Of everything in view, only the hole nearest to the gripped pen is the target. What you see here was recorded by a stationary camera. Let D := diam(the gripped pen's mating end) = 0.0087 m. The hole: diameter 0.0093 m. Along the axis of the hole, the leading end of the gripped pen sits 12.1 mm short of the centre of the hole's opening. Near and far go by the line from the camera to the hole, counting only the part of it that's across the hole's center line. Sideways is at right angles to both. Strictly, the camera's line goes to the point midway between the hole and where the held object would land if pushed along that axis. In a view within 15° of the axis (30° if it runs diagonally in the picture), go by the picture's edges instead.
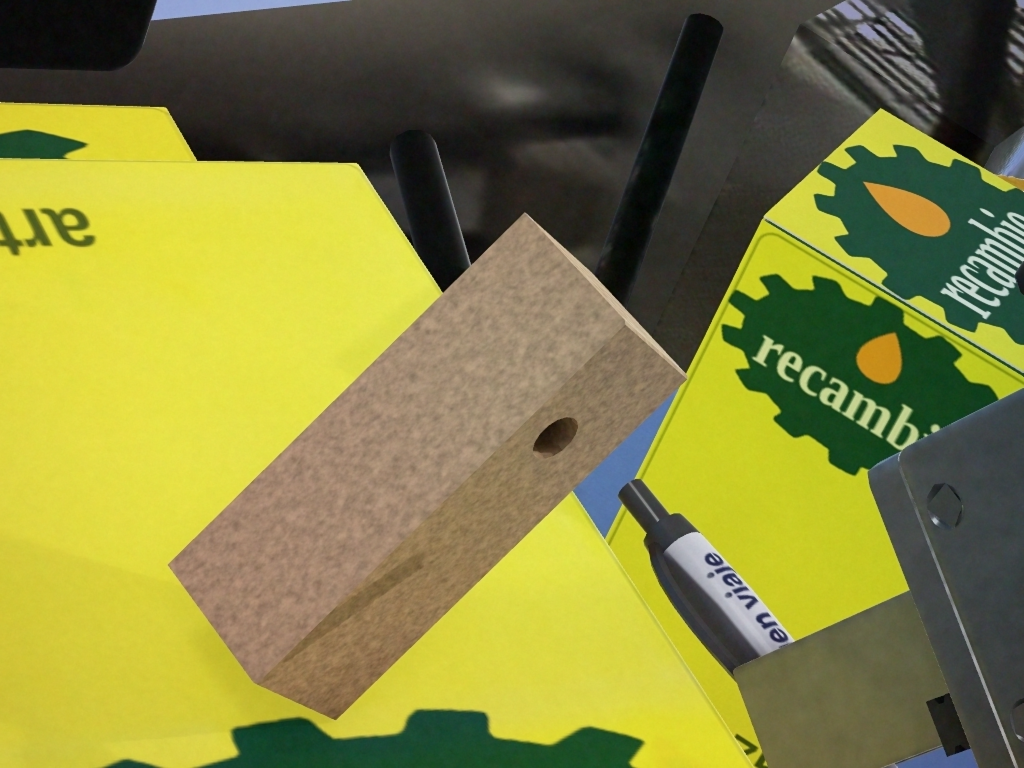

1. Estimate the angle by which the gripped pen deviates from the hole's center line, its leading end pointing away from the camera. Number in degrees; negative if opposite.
-2

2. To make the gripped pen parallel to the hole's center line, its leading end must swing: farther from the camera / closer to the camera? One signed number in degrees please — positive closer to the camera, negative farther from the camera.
-2

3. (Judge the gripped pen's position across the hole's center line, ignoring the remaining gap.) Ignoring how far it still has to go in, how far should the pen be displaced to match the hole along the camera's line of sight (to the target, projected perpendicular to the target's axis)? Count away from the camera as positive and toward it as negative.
-9.3 mm

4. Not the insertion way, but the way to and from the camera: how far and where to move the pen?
9.3 mm closer to the camera
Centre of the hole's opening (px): (555, 438)
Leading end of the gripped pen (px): (630, 489)
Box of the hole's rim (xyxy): [532, 417, 578, 458]
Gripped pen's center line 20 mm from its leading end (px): (697, 572)
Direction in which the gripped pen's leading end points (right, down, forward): [-0.55, -0.68, 0.49]
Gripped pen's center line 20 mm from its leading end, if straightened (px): (699, 567)
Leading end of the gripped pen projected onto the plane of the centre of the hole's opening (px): (589, 443)
